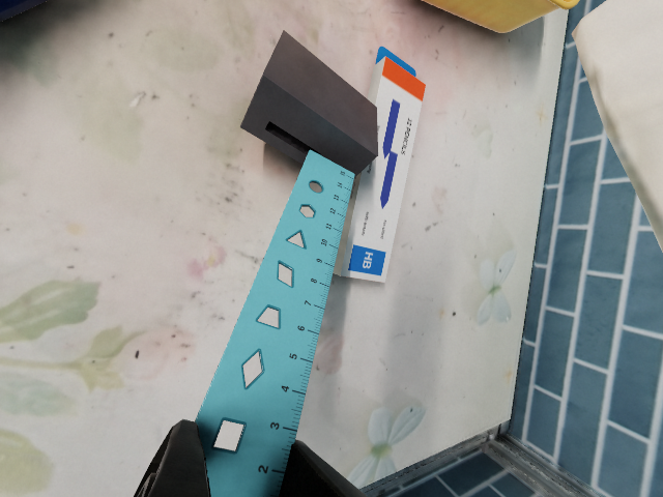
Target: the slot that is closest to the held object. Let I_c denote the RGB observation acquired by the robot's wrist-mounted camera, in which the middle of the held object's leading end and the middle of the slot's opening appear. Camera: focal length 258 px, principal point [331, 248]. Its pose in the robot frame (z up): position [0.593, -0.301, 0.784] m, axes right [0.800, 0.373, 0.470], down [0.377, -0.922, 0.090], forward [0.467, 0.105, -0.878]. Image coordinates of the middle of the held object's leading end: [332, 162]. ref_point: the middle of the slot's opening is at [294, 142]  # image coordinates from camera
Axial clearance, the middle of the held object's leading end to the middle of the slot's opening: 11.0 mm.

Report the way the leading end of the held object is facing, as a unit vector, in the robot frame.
[0.12, 0.87, -0.48]
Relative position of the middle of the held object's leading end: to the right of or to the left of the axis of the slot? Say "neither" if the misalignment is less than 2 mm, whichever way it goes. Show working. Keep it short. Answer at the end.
Leading end at [332, 162], slot at [294, 142]
Gap along the axis ≈ 11.0 mm
Pushed straight in, it lands at [333, 150]
Its miss has a component of 40.8 px to the right
Scale that way ≈ 1.71 px/mm
Offset = 40.8 / 1.71 = 23.9 mm
=> Right
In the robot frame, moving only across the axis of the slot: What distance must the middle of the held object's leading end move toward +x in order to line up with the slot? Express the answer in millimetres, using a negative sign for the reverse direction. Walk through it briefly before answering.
Move to the right ≈ -23.8 mm, along [0.91, 0.21, 0.35]
Move away from the viewer ≈ 0.8 mm, along [0.41, -0.47, -0.78]
x: -23.8 × 0.91 + 0.8 × 0.41 = -21.3 mm
=> -21.3
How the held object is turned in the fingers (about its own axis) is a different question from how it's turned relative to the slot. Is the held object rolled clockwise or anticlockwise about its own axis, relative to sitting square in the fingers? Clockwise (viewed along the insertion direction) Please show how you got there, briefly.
Across its leading end, its midline runs from [309, 150] to [354, 174]
Square in the fingers, that would run from [311, 146] to [352, 177]
So it's rolled about 10° anticlockwise
=> Anticlockwise
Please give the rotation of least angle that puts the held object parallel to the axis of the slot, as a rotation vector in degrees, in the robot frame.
[-1, 4, 6]
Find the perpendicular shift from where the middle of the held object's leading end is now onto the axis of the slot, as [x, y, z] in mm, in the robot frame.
[-21.4, -5.4, -9.0]
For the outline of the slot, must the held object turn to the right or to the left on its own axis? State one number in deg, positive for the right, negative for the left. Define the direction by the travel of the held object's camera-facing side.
10
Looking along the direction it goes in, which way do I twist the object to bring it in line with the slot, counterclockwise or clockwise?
Twist it 10° clockwise.
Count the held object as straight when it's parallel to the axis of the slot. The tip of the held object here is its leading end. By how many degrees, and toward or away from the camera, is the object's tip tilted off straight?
2 degrees, away from the camera.
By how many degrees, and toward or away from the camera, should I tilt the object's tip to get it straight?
2 degrees, toward the camera.
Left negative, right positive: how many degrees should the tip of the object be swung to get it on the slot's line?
-7°
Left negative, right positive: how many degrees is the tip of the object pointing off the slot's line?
7°
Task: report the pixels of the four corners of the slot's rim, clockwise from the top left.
[269, 120], [321, 154], [315, 160], [264, 129]
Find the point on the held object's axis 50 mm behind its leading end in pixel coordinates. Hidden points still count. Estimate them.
[311, 228]
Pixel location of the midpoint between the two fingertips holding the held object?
[236, 455]
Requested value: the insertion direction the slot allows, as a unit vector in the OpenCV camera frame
[0.08, -0.84, 0.54]
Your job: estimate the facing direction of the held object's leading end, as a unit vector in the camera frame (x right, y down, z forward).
[0.19, -0.80, 0.57]
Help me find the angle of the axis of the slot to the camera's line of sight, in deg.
37°
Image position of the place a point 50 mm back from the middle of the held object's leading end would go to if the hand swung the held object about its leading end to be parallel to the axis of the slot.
[324, 233]
